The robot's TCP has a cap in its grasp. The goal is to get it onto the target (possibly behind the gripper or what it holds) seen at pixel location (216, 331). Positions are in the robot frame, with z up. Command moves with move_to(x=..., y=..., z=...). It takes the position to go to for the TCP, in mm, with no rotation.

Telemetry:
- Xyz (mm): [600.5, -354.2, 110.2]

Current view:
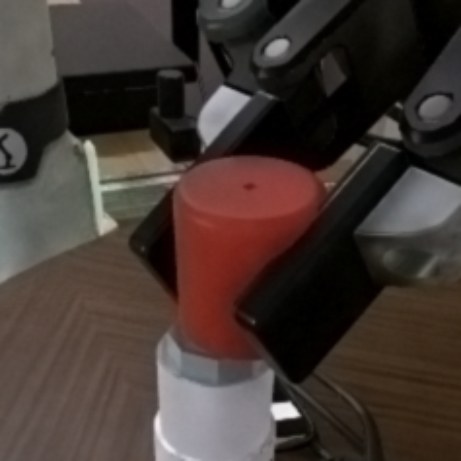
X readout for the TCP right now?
600.5

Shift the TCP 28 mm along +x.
move_to(x=628.5, y=-354.2, z=110.2)
